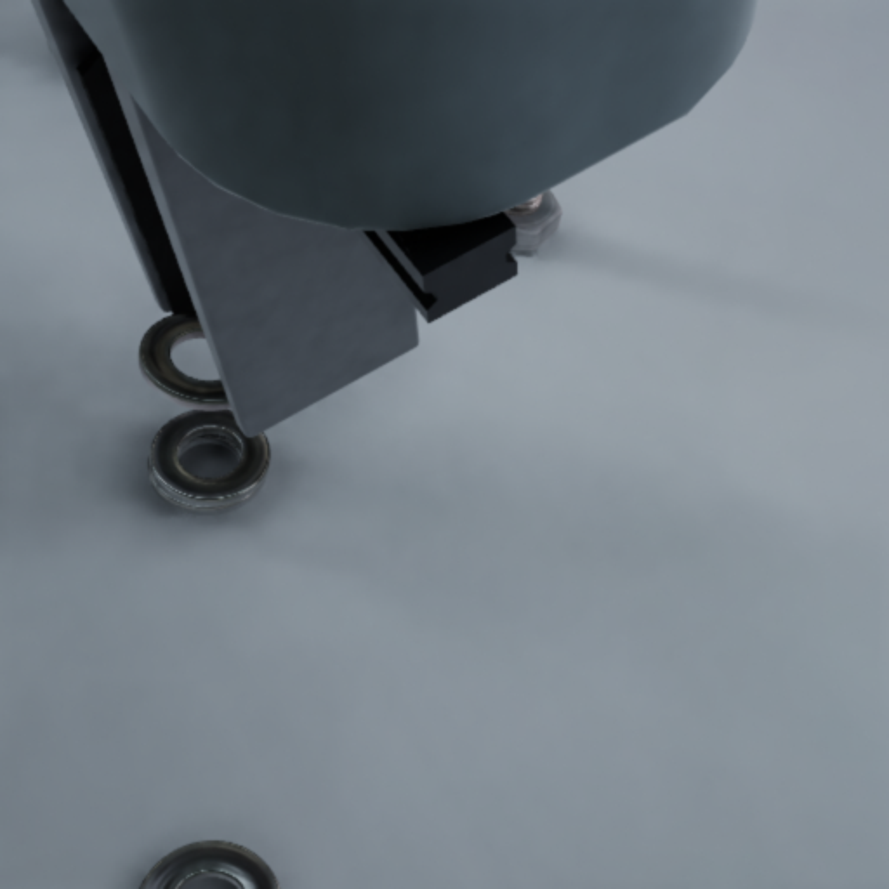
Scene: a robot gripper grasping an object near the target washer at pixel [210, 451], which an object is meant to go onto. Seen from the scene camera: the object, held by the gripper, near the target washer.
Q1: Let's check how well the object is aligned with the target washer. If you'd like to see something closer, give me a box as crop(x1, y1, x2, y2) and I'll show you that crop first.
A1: crop(80, 290, 410, 620)
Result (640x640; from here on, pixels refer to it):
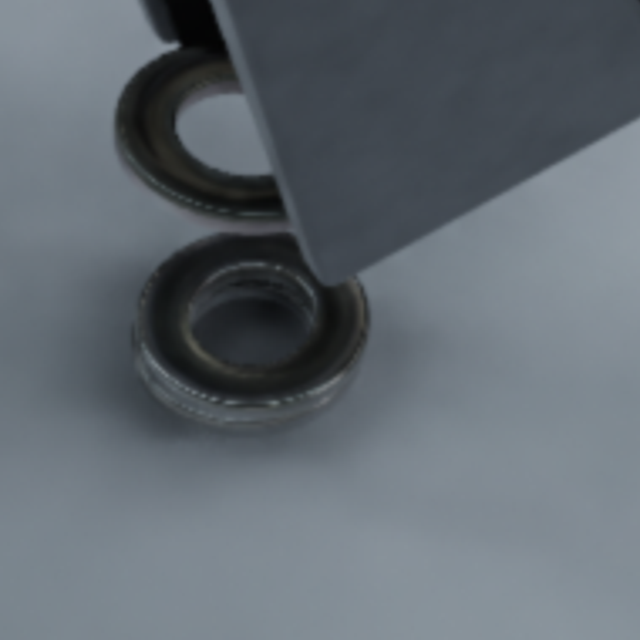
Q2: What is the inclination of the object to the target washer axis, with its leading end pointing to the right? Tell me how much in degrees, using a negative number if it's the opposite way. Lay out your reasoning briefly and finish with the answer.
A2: Leading end at (241, 142)
10 mm back along its center line: (254, 50)
If it were straight, that would be at (238, 53)
The difference has a component of 16.7 px to the right
At about 13.46 px/mm, that's 16.7 / 13.46 = 1.2 mm
Its tail end leans asin(1.2 / 10) = 7° that way, so its leading end points to the left
Answer: -7
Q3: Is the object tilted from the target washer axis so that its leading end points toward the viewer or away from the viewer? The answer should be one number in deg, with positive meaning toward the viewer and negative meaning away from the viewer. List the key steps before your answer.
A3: If it were straight, the object would be seen about 42° from end-on
It's seen about 45° from end-on
Its tail end leans 45 - 42 = 3° away from the viewer, so its leading end points toward the viewer
Answer: 3
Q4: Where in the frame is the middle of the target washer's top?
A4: (253, 313)
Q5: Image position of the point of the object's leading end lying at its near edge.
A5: (245, 236)
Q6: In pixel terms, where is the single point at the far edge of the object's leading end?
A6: (237, 55)
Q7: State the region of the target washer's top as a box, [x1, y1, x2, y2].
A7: [135, 225, 370, 406]
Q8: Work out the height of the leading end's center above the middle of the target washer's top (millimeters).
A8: 22.3 mm
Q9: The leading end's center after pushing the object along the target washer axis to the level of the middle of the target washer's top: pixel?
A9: (248, 321)
